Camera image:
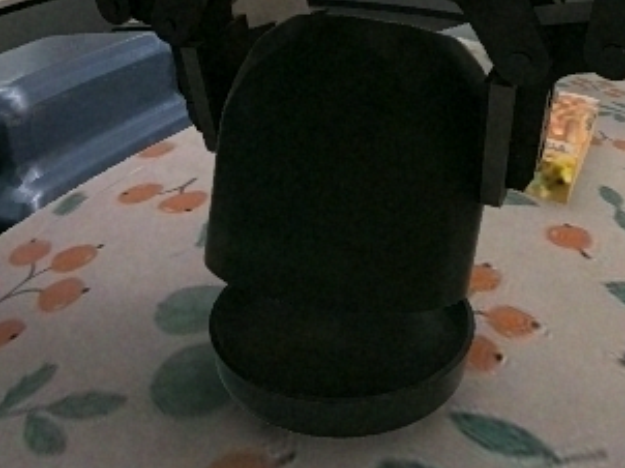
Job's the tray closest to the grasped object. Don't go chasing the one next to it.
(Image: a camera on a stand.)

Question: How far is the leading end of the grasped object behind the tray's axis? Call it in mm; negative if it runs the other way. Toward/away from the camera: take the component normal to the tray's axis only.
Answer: -4.2
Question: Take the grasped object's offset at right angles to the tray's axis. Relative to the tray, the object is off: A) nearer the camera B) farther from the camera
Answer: A
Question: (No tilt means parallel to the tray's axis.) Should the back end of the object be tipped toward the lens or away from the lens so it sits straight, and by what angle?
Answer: Toward the lens, 15°
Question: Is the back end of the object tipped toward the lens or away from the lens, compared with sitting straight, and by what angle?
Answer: Away from the lens, 15°
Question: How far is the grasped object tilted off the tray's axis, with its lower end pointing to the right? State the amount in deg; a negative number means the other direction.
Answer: -6
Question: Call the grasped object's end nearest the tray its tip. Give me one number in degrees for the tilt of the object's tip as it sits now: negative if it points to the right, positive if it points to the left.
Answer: +6°
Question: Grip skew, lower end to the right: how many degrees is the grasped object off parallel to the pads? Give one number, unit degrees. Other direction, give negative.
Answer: 0
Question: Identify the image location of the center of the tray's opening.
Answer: (342, 310)
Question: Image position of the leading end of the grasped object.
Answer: (337, 264)
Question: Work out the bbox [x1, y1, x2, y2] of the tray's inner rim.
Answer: [217, 247, 467, 397]
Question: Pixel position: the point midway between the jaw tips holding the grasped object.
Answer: (357, 161)
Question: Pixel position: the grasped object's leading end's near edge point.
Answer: (341, 311)
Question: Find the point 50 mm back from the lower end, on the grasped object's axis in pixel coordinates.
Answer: (365, 91)
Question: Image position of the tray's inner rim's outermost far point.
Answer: (343, 247)
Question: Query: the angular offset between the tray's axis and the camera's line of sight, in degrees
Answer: 55°
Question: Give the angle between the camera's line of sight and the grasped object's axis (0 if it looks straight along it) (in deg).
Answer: 74°
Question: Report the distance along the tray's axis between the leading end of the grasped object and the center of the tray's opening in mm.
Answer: 19.5 mm
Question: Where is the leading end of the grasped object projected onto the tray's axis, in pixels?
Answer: (343, 256)
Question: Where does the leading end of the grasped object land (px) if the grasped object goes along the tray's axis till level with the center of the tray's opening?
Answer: (337, 318)
